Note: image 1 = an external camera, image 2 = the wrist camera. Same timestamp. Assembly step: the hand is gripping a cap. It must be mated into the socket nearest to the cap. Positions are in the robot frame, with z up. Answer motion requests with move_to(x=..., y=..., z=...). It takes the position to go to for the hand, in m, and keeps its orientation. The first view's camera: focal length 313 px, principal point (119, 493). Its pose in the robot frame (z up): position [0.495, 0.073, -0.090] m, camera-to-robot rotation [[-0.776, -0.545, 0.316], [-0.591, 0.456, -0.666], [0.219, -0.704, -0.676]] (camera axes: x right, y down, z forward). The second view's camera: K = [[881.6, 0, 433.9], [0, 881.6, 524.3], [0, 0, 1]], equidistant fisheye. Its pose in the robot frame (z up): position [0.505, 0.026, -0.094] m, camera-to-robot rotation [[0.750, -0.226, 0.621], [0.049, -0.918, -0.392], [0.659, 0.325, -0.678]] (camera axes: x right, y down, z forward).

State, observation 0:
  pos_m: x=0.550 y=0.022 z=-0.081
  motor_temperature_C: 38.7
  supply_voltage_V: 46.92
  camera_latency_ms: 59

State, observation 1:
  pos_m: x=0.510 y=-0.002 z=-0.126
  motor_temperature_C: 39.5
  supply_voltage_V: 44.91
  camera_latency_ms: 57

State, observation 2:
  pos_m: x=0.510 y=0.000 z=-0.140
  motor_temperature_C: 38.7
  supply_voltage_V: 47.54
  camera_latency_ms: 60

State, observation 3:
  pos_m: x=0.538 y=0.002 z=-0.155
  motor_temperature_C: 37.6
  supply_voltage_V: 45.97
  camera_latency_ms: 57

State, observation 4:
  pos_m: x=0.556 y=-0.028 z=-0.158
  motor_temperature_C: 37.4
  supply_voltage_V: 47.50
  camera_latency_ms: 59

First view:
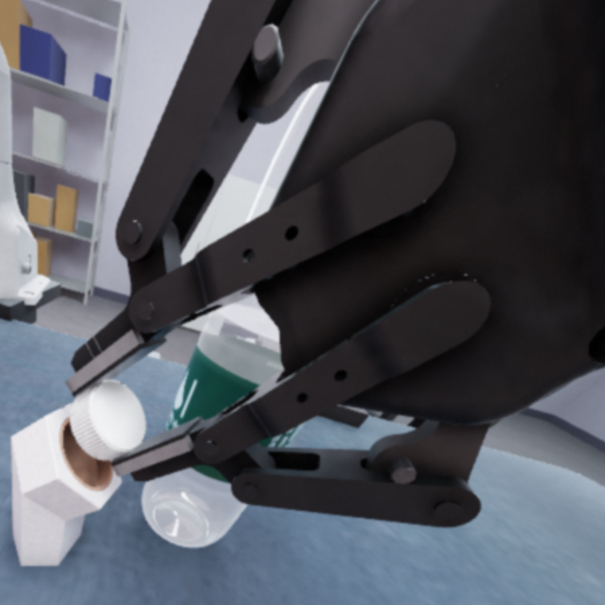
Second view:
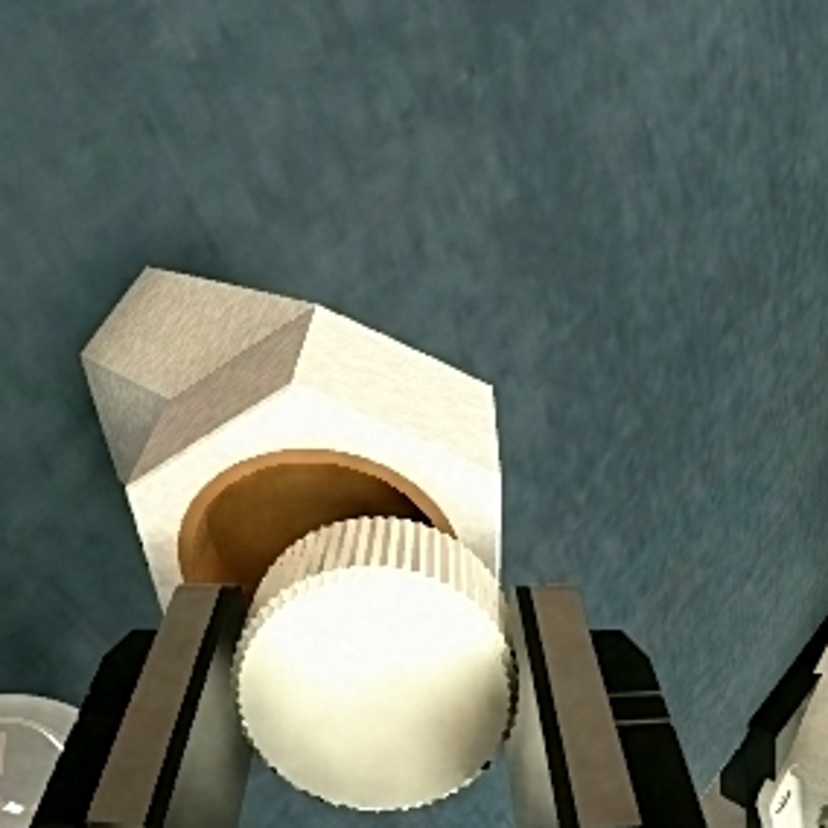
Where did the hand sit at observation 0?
x=0.550 y=0.022 z=-0.081
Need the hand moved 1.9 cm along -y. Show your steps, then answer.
Now at x=0.556 y=-0.028 z=-0.158
Move by x=0.000 y=-0.019 z=0.000
x: 0.556 + 0.000 = 0.556
y: -0.028 - 0.019 = -0.047
z: -0.158 + 0.000 = -0.158
So: move_to(x=0.556, y=-0.047, z=-0.158)
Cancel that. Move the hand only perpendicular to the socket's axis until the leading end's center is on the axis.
move_to(x=0.549, y=-0.028, z=-0.164)
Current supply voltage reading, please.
47.50 V
